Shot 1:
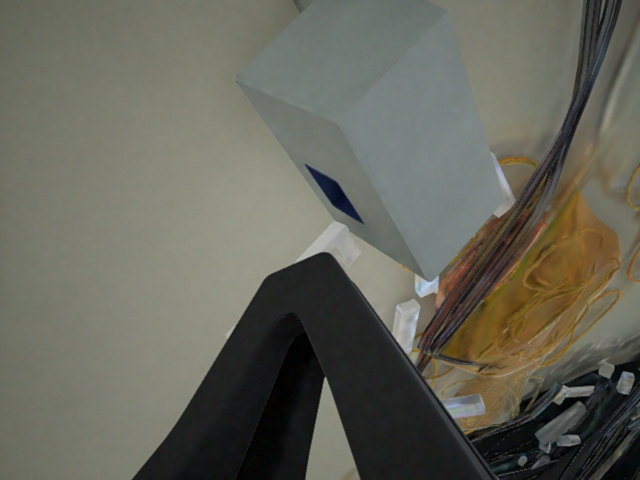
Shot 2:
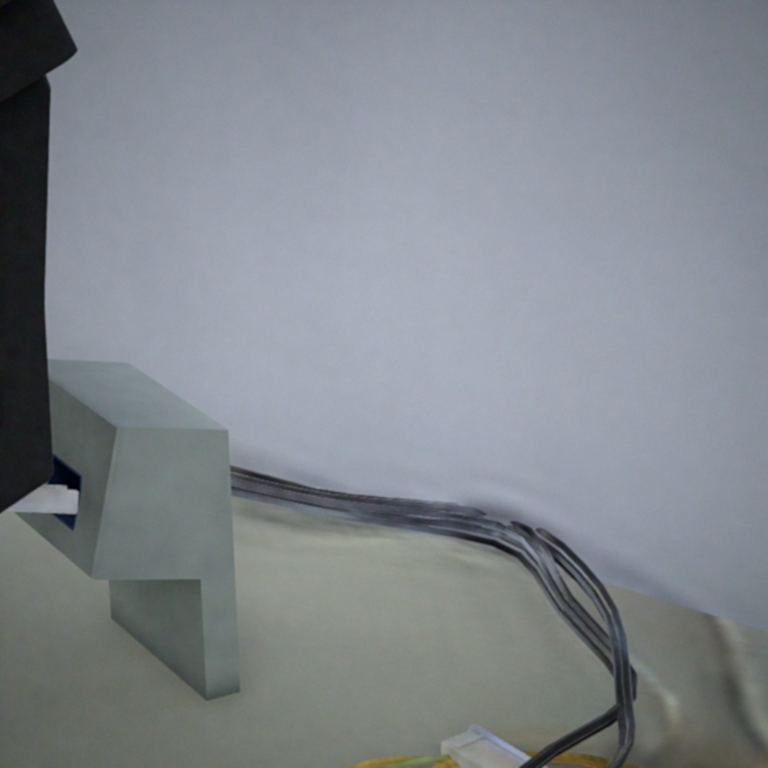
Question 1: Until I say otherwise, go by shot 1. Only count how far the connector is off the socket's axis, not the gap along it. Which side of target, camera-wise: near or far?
Far.
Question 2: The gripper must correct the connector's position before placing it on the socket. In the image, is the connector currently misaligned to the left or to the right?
To the right
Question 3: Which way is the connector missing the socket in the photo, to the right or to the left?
It's missing it to the right.
